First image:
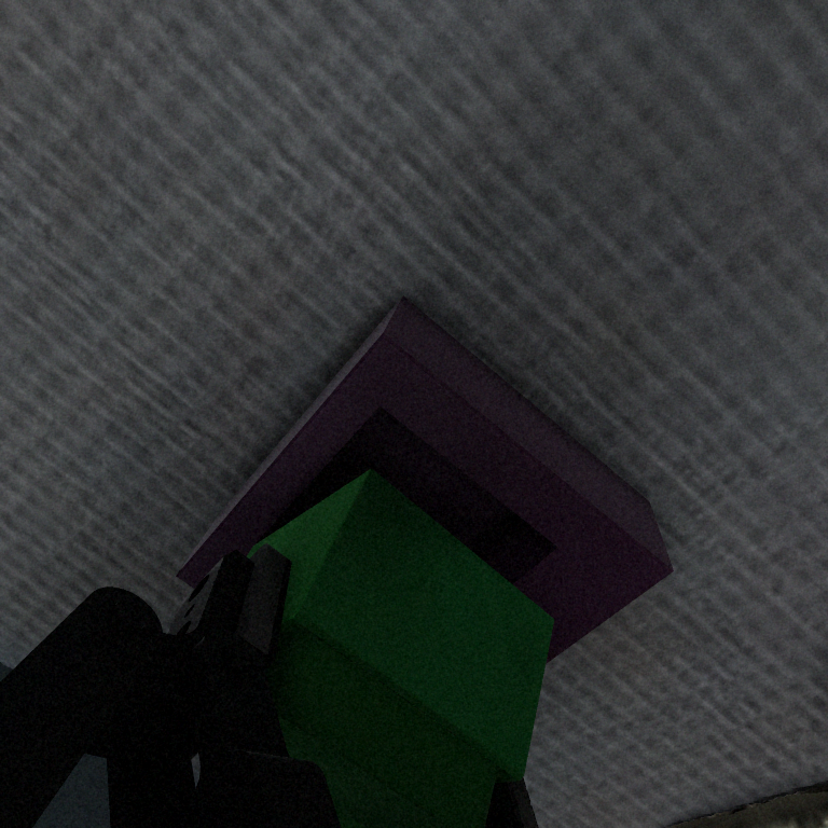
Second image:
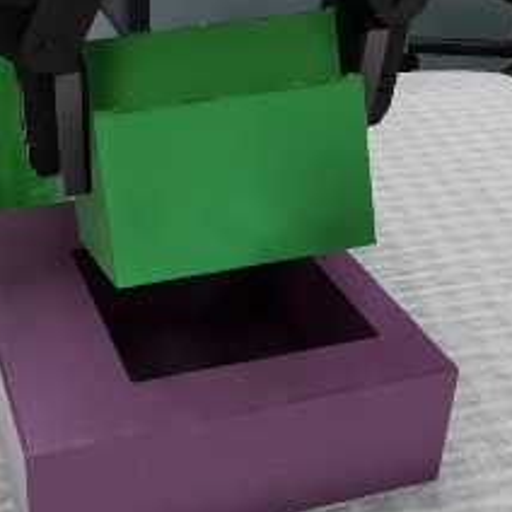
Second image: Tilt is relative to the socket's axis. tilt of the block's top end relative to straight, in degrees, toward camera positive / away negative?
-18°
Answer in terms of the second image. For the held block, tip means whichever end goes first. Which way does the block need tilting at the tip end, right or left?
Left
